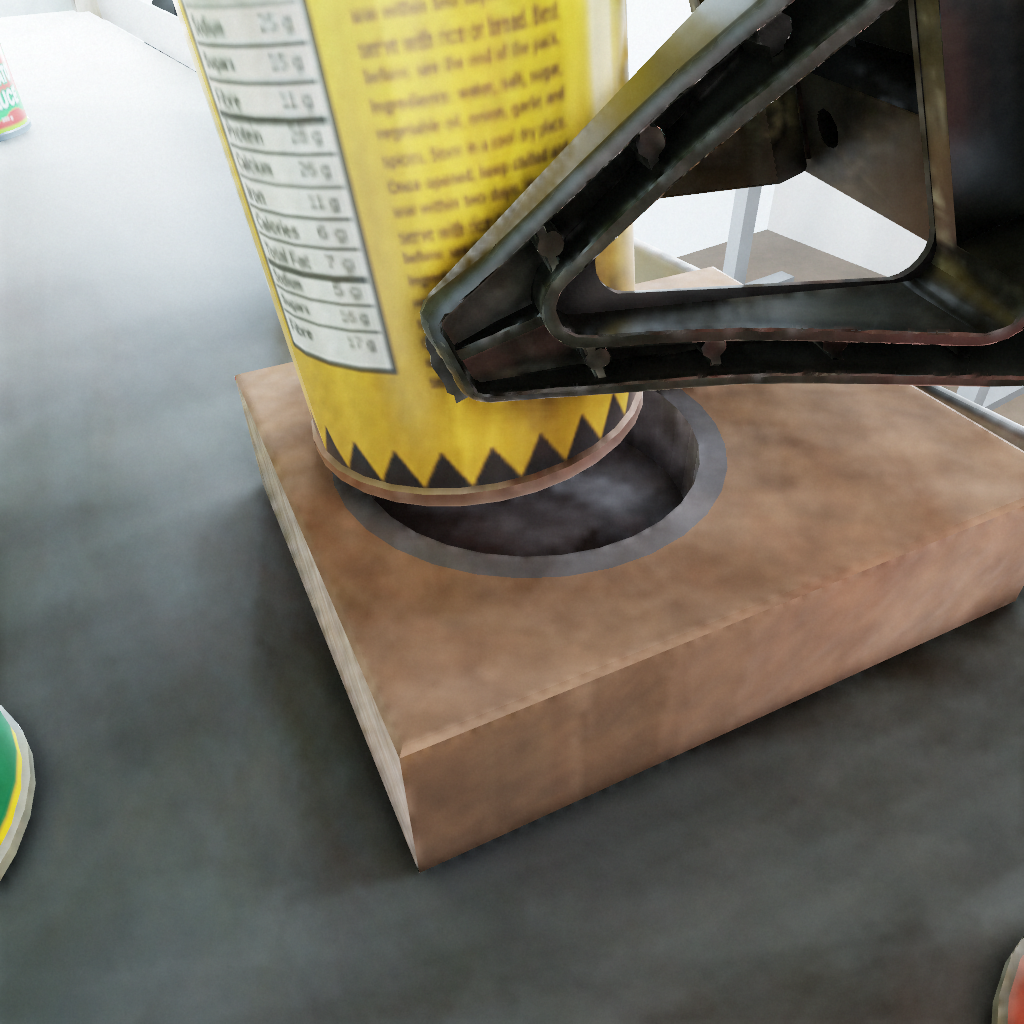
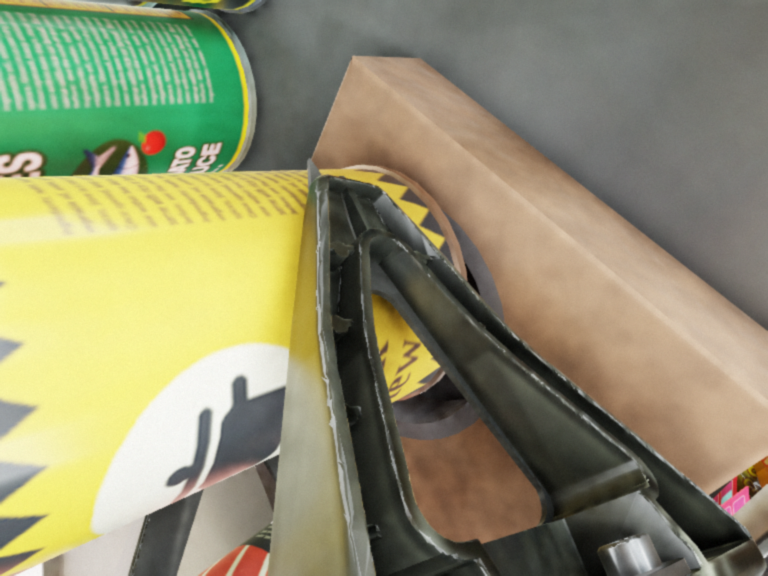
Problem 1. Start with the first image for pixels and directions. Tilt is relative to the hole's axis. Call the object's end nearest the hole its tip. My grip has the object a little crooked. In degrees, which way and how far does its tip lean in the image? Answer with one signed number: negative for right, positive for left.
-6.4°

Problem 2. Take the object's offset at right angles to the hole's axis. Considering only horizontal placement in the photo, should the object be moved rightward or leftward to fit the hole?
It should be moved rightward.

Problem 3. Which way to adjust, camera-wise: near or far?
Near.

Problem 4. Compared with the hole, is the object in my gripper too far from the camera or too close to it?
It's too far from the camera.
